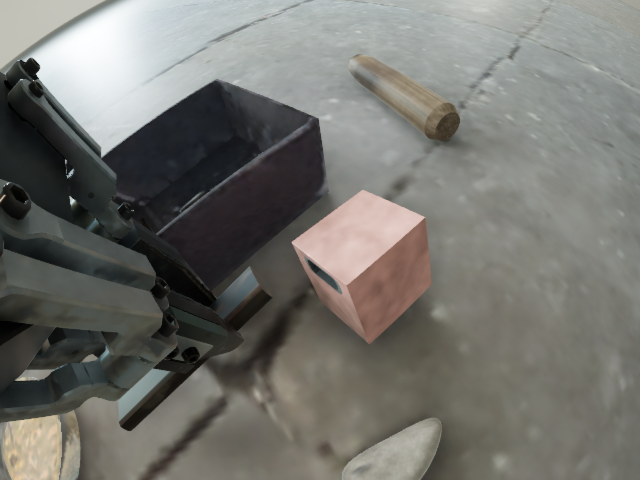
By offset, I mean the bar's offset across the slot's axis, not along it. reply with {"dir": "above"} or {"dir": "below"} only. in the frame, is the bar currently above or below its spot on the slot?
{"dir": "above"}
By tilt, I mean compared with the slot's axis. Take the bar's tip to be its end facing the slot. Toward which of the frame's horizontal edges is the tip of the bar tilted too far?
Toward the top edge
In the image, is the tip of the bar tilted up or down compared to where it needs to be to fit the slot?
up
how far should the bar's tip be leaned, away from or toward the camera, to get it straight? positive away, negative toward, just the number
+14°
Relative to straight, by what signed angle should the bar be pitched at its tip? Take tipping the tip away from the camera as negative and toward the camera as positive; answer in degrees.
-14°
